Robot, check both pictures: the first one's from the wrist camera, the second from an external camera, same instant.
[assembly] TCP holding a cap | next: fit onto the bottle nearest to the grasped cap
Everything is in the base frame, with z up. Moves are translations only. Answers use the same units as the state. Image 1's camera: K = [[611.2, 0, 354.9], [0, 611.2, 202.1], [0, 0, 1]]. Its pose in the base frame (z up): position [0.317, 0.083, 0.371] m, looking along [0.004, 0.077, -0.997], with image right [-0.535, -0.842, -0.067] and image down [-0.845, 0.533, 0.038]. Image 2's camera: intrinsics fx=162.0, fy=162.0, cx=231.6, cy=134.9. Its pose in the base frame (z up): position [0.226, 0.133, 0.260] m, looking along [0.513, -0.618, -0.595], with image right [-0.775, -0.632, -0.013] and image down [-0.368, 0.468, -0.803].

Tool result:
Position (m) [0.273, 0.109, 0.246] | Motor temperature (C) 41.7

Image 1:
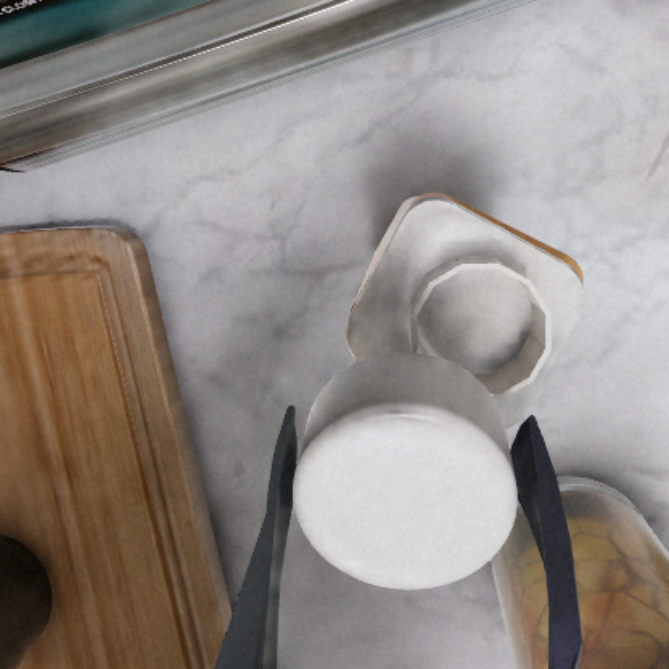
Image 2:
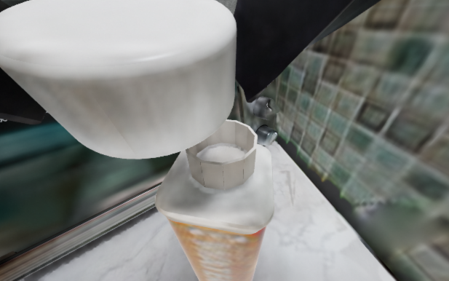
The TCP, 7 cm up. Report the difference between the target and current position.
[0.000, 0.000, 0.070]
